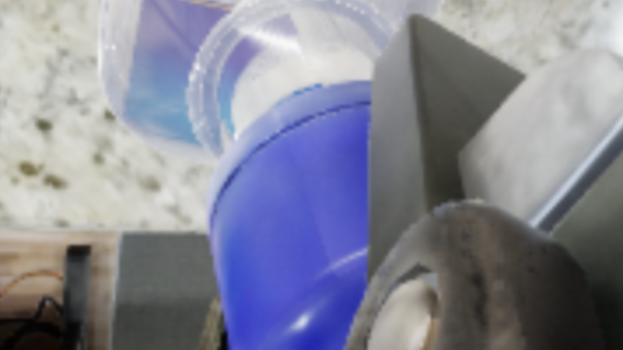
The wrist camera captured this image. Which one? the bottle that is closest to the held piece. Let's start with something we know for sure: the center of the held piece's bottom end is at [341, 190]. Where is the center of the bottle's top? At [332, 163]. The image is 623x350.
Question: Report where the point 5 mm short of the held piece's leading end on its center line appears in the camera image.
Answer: [353, 221]

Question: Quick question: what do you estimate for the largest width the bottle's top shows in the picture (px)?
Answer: 209 px

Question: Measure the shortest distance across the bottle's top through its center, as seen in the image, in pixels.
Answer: 174 px

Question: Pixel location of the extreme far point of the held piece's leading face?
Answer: [371, 266]

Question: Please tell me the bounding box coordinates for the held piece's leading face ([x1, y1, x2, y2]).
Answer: [204, 78, 464, 281]

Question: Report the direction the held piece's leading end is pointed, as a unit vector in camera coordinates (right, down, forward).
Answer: [-0.29, -0.58, 0.76]

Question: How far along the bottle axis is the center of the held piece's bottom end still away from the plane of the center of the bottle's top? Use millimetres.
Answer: 5 mm

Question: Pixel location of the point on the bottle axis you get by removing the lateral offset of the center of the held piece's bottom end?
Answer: [341, 187]

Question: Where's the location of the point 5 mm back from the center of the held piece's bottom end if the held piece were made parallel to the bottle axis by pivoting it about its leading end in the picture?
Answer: [351, 215]

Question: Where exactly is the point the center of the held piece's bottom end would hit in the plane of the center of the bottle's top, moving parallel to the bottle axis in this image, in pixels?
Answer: [331, 165]

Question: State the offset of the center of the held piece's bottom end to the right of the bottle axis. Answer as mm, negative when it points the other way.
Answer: 0

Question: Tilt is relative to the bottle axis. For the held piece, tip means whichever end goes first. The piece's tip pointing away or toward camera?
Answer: toward

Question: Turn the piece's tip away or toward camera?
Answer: away

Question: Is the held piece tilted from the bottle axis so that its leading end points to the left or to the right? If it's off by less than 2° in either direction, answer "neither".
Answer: neither

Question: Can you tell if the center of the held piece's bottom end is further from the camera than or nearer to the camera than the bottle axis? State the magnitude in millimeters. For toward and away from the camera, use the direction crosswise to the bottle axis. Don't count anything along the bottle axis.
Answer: 0 mm
